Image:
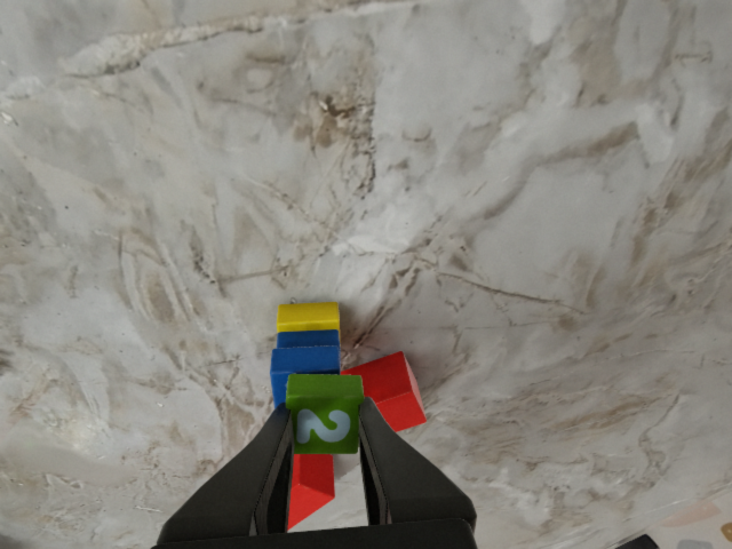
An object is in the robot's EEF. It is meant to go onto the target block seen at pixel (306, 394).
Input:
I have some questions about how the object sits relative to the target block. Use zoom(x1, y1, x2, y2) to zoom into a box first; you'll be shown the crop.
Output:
zoom(230, 290, 430, 490)
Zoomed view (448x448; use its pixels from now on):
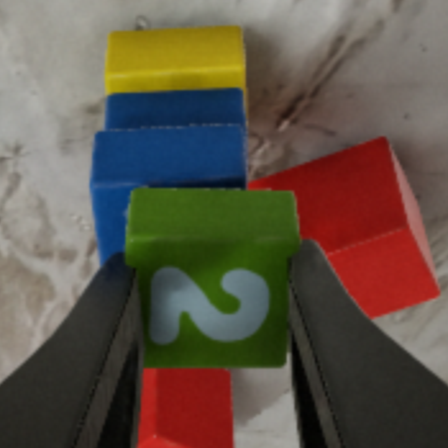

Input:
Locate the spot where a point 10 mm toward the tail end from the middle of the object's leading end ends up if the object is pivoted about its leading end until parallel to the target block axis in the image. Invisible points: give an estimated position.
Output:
[211, 298]

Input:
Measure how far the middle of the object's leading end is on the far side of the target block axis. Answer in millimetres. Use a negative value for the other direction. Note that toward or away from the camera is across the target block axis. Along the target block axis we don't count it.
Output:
-1

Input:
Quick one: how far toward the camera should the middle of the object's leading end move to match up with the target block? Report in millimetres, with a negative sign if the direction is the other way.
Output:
-1

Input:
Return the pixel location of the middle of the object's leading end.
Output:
[209, 251]

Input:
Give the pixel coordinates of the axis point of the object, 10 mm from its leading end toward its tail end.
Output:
[209, 290]

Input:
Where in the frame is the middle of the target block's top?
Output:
[171, 234]

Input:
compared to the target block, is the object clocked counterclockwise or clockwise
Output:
clockwise

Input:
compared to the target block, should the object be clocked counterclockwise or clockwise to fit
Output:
counterclockwise

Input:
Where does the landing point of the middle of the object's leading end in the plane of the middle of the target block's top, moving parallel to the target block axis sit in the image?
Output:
[208, 230]

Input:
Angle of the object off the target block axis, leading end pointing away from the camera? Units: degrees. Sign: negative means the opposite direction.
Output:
11

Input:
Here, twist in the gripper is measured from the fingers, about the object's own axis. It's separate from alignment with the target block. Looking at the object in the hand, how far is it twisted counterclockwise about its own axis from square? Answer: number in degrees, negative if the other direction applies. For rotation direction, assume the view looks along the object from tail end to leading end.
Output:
-6

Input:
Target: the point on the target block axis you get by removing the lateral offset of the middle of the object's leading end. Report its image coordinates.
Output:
[171, 255]

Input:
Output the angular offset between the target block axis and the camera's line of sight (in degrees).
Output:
50 degrees
